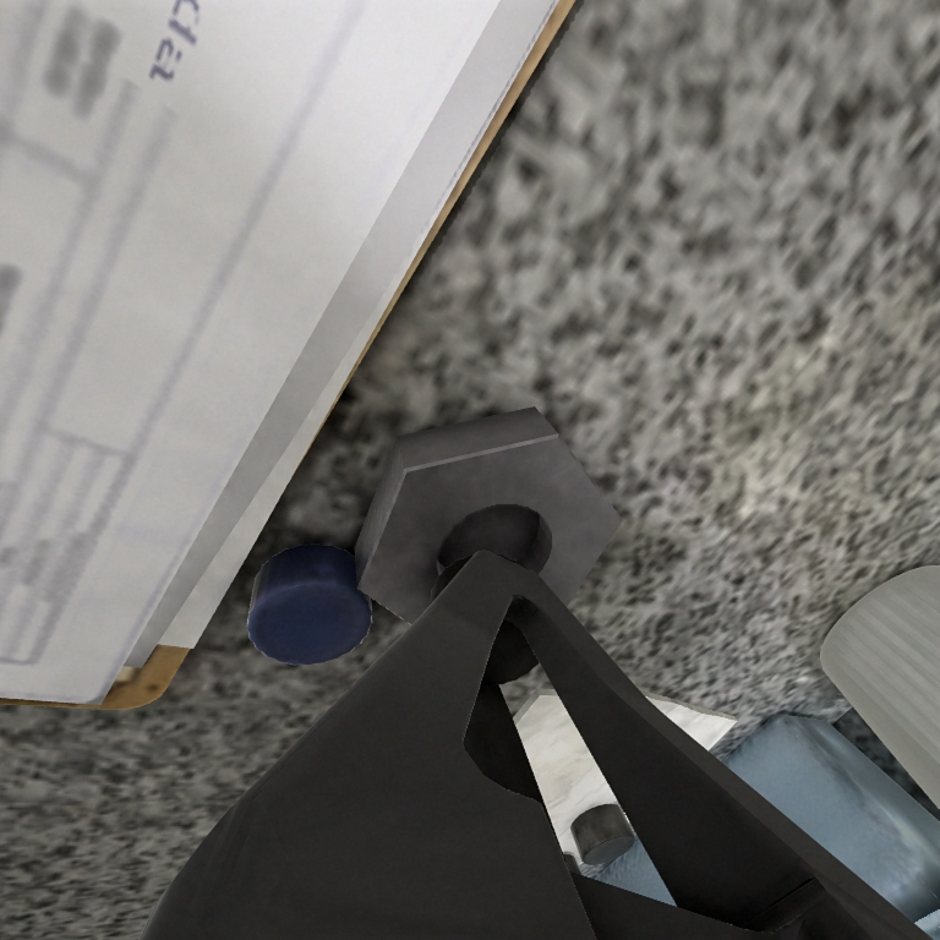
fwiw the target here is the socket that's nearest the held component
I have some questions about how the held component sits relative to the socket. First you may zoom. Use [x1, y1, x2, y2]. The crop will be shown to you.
[350, 470, 610, 730]
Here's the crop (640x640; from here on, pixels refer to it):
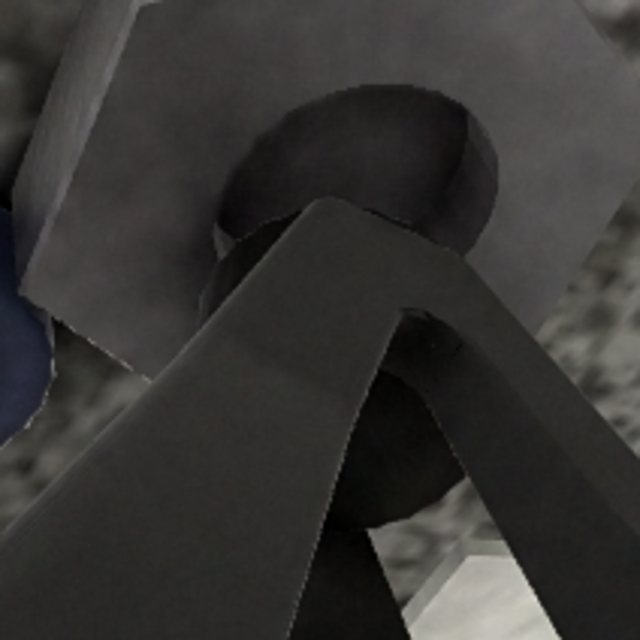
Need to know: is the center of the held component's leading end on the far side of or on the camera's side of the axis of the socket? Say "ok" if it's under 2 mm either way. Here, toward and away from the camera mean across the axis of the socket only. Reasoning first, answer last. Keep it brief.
Leading end at (334, 318), socket at (359, 209)
Gap along the axis ≈ 3.6 mm
Pushed straight in, it lands at (324, 290)
Its miss has a component of 62.4 px away from the camera
Scale that way ≈ 7.83 px/mm
Offset = 62.4 / 7.83 = 8.0 mm
Answer: far side
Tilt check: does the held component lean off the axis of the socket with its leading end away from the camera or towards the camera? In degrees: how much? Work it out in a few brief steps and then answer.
Leading end at (334, 318)
10 mm back along its center line: (338, 397)
If it were straight, that would be at (366, 406)
The difference has a component of 15.1 px towards the camera
At about 7.78 px/mm, that's 15.1 / 7.78 = 1.9 mm
Its rear end leans asin(1.9 / 10) = 11° that way, so its leading end points away from the camera
Answer: 11° away
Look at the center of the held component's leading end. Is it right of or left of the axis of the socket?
left
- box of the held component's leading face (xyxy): [197, 200, 471, 426]
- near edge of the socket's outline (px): (318, 97)
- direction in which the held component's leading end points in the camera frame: [0.00, -0.41, 0.91]
